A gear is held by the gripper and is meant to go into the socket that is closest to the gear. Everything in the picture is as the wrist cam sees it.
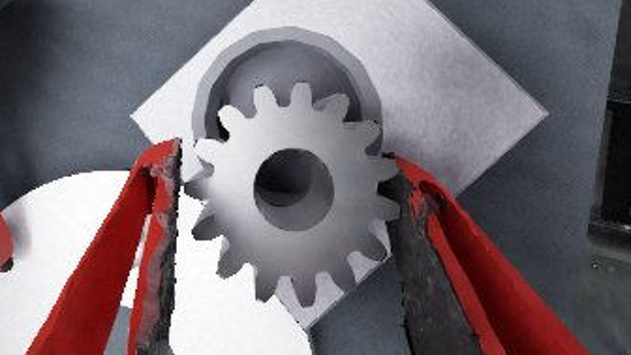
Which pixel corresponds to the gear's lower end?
x=281, y=175
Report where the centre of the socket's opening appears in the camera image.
x=283, y=120
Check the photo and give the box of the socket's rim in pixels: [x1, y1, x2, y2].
[204, 40, 367, 205]
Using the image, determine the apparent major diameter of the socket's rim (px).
166
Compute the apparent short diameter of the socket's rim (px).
162
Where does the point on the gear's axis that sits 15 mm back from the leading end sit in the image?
x=287, y=182
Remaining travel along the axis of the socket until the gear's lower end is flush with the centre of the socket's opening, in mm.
Can't tell exactly when looking along the axis: probably 0 to 12 mm. A look from the side would help.
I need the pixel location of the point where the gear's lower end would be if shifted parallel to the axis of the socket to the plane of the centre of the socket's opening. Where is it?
x=284, y=171
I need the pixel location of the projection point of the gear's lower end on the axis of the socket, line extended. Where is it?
x=281, y=121
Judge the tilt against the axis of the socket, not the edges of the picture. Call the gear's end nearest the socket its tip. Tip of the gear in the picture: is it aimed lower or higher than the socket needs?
lower
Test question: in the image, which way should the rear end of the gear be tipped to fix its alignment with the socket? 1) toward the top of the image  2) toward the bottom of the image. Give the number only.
2
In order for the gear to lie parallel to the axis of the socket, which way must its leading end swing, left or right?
right
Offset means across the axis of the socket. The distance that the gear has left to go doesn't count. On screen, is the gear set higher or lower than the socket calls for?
lower
